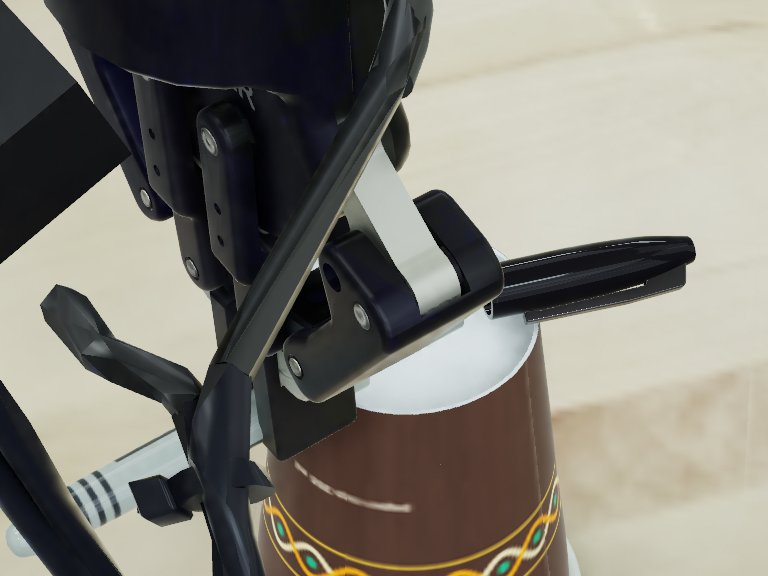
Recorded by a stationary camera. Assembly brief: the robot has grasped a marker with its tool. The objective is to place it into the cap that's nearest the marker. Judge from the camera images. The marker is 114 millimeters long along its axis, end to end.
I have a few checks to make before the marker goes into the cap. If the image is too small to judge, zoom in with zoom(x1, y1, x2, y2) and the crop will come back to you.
zoom(440, 240, 550, 350)
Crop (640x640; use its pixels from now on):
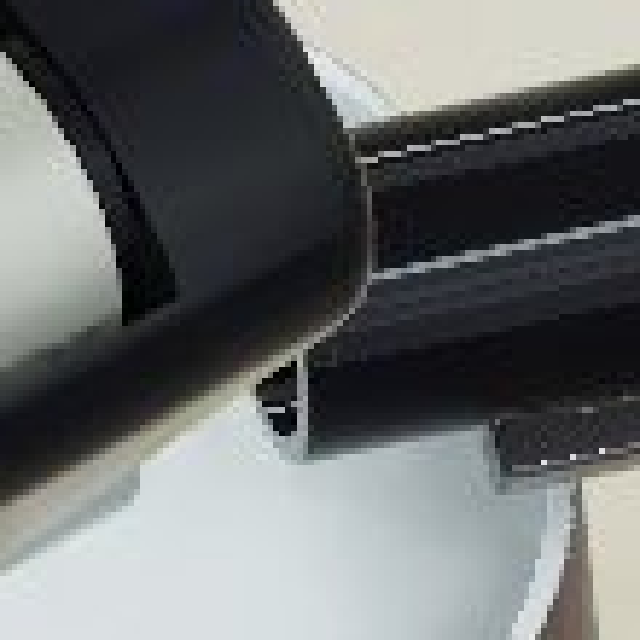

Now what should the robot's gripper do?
Swing the marker's rear end 15° toward the top of the picture and 11° to the far side, pivoting on its leading end. Move the marker 2.1 mm toward the top of the picture and 7.1 mm to the far side. Then slide it straight in.
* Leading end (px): (73, 407)
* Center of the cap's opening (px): (261, 311)
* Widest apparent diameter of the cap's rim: 258 px
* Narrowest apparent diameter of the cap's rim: 55 px
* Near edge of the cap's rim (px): (288, 305)
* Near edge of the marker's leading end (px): (114, 393)
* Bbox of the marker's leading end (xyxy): [8, 305, 139, 509]
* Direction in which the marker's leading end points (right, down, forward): [0.83, -0.43, 0.35]

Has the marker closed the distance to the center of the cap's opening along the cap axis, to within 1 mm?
No
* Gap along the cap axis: 9.7 mm
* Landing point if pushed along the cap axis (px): (310, 356)
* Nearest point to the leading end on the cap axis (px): (27, 362)
